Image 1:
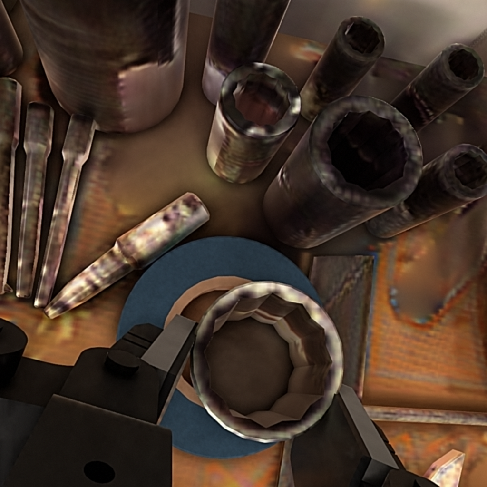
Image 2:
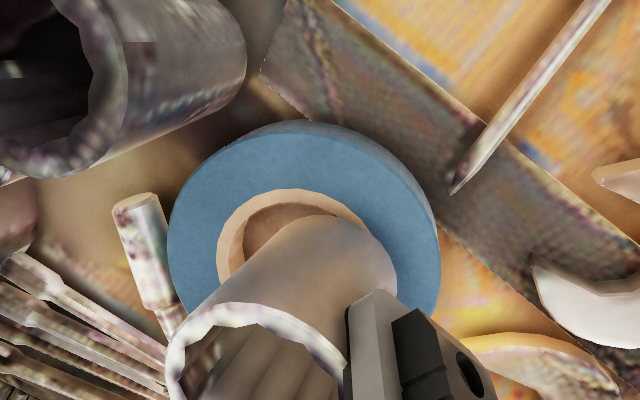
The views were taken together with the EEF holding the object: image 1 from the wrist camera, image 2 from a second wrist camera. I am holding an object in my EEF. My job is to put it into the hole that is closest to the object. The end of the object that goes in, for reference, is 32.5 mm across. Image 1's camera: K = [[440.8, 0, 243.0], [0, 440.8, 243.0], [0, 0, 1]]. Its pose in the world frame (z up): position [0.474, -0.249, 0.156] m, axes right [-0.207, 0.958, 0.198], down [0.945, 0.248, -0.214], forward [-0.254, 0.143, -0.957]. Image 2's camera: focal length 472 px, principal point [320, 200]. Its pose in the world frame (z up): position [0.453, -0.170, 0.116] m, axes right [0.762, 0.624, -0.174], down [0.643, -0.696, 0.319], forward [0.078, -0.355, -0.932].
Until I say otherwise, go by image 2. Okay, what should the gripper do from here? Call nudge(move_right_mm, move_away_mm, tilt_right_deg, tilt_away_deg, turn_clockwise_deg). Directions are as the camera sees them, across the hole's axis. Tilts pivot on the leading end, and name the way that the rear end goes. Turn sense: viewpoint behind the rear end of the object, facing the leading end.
nudge(-7.6, 3.0, 6, -3, 0)
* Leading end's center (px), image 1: [243, 365]
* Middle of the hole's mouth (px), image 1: [228, 341]
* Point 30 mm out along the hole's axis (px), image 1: [248, 341]
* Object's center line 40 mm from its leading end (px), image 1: [269, 357]
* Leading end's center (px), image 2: [327, 279]
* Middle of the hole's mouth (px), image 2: [297, 270]
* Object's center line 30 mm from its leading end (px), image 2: [282, 360]
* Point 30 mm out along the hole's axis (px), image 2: [261, 344]
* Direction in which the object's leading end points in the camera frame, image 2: [0.28, -0.32, 0.91]
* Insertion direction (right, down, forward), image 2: [0.17, -0.32, 0.93]
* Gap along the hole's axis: 4 mm
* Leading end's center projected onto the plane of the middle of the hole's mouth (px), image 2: [330, 272]
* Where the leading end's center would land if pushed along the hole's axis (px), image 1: [240, 365]
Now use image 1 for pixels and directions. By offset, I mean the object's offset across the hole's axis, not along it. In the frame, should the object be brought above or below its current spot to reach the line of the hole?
Above
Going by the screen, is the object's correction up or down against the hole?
The correction is up on the screen.
